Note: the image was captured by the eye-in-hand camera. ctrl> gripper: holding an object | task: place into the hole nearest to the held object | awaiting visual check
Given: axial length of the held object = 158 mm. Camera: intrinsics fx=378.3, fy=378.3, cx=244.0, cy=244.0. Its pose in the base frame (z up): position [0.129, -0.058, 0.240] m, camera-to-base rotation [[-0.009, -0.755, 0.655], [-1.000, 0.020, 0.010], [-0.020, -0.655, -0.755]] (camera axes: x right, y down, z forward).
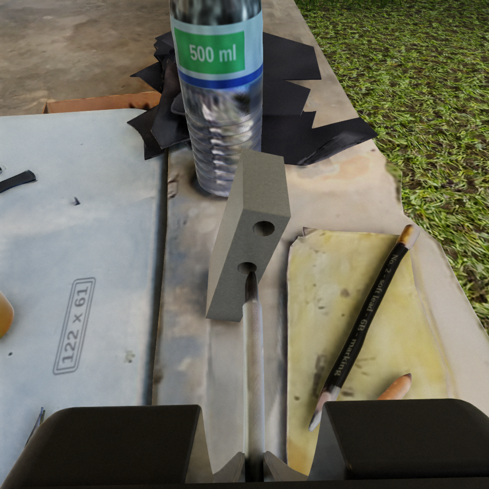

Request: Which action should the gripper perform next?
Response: Tilt the object's rear end 3.5 degrees to the far side, pivoting on its leading end. Shift the object 2.9 mm left and 2.2 mm to the near side. Then push it straight in.
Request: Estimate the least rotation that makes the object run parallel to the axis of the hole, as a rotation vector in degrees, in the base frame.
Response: [0, -4, 1]
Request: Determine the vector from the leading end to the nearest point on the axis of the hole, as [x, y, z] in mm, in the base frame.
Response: [0.0, 2.9, 2.2]
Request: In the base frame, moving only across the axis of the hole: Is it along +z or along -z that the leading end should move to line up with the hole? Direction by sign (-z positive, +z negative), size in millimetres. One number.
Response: -2.2
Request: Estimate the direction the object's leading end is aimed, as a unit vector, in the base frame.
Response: [1.00, -0.02, -0.06]
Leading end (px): (252,273)
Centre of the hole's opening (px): (246,268)
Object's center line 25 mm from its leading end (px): (252,310)
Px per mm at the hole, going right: 1.8
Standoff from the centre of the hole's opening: 1.7 mm
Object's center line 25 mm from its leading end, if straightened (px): (253,311)
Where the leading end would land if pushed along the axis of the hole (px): (252,270)
